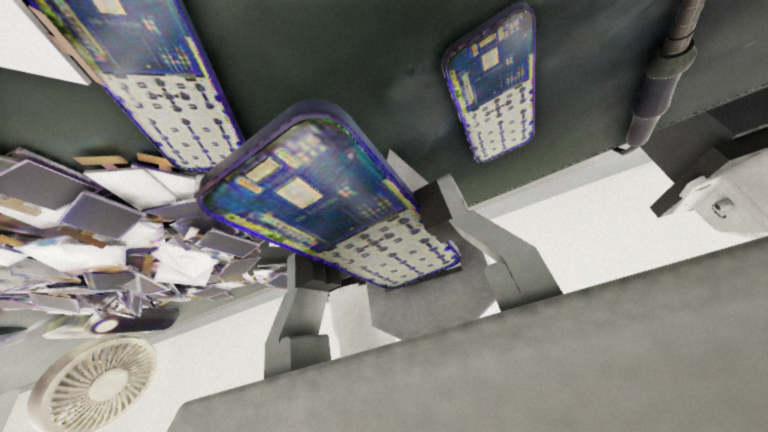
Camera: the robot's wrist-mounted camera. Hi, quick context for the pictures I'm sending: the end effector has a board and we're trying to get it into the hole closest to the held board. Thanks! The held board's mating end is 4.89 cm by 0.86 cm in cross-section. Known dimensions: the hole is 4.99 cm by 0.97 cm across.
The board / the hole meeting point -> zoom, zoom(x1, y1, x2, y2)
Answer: zoom(210, 20, 550, 360)
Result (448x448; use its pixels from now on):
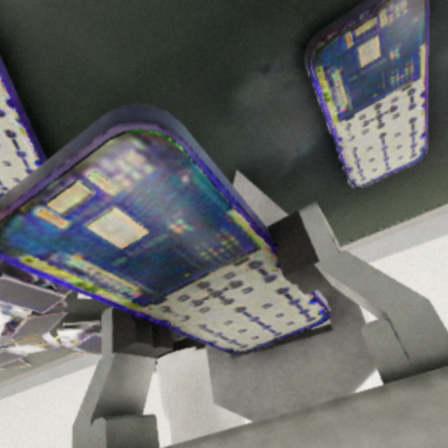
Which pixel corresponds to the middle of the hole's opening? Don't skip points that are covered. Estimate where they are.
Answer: [276, 335]
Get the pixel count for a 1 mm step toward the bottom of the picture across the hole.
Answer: 2.2
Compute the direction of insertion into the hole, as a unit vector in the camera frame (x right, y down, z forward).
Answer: [0.48, 0.35, 0.81]
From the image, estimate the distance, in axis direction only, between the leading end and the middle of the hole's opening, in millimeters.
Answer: 1.8 mm
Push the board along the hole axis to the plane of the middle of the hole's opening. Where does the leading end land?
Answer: [284, 332]
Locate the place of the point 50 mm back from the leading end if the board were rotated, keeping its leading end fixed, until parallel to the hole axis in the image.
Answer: [229, 306]
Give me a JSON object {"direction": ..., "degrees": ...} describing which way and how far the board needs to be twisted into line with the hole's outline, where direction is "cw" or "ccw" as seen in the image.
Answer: {"direction": "cw", "degrees": 5}
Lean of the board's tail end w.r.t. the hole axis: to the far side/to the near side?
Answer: far side
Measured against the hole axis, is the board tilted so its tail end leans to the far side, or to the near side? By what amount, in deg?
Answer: far side, 4 degrees
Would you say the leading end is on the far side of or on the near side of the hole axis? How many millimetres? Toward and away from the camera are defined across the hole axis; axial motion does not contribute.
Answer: near side, 2.8 mm
